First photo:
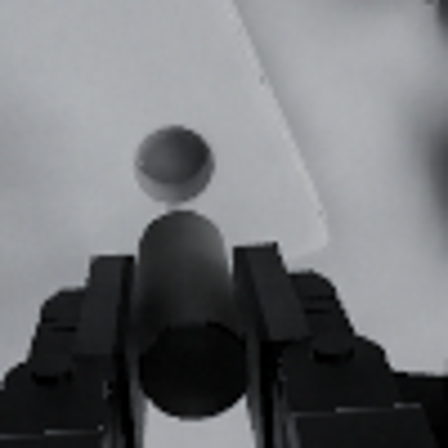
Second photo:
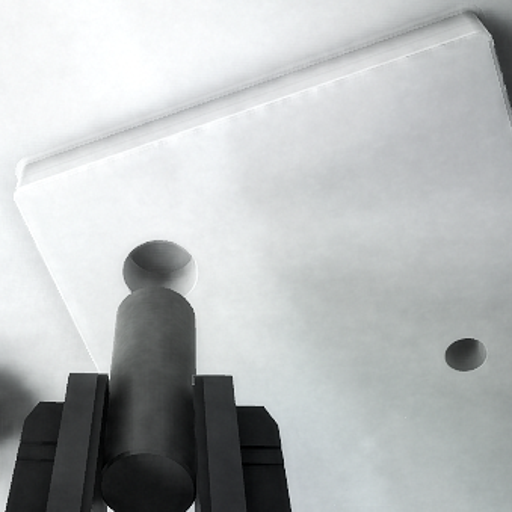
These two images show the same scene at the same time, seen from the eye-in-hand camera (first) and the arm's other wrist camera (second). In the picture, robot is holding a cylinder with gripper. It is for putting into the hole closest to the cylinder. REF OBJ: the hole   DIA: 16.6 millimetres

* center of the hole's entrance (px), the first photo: (173, 165)
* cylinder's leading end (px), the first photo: (181, 250)
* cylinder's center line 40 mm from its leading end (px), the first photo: (192, 344)
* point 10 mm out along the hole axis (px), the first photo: (174, 179)
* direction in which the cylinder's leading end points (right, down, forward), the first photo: [-0.04, -0.28, 0.96]
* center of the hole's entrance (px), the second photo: (159, 272)
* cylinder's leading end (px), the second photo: (155, 318)
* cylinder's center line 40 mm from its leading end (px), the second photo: (149, 451)
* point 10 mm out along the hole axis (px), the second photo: (158, 295)
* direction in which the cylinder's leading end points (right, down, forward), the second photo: [0.12, -0.47, 0.87]
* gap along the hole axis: 30.5 mm
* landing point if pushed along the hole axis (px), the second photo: (159, 244)
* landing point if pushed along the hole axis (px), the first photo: (176, 199)

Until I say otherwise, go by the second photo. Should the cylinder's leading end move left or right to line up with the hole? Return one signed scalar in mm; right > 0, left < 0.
0.4

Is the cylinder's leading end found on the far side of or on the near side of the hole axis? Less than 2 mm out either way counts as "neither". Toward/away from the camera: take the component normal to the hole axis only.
near side

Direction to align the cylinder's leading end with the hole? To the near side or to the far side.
far side
